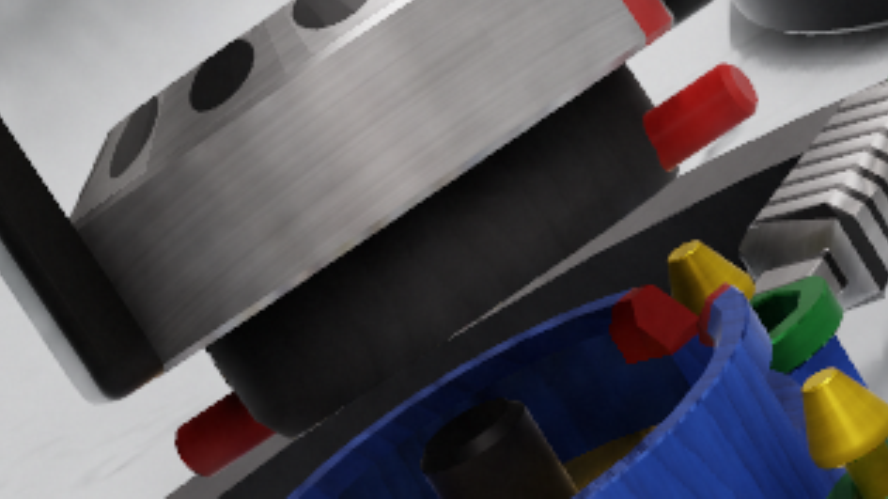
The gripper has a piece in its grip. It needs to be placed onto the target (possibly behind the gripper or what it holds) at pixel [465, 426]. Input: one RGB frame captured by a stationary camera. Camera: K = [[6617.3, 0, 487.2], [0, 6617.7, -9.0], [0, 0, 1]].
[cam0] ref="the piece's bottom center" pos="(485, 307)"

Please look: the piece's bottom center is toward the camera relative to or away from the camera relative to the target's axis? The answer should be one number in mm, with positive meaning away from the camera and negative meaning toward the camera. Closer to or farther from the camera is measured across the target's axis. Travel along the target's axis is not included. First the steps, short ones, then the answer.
Bottom at (485, 307), target at (465, 426)
Gap along the axis ≈ 8.4 mm
Pushed straight on, it lands at (528, 376)
Its miss has a component of 9.3 px away from the camera
Scale that way ≈ 2.96 px/mm
Offset = 9.3 / 2.96 = 3.1 mm
So: 3.1
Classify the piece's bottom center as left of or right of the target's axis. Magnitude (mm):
right, 7.8 mm
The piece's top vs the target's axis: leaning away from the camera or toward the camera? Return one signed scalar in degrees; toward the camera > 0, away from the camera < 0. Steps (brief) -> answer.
If it were straight, the piece would be seen about 74° from end-on
It's seen about 89° from end-on
Its top leans 89 - 74 = 15° away from the camera, so its bottom points toward the camera
So: -15
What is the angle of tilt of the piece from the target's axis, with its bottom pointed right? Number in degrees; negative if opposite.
2
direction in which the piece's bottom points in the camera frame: [0.56, 0.83, -0.01]
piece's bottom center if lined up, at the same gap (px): (422, 357)
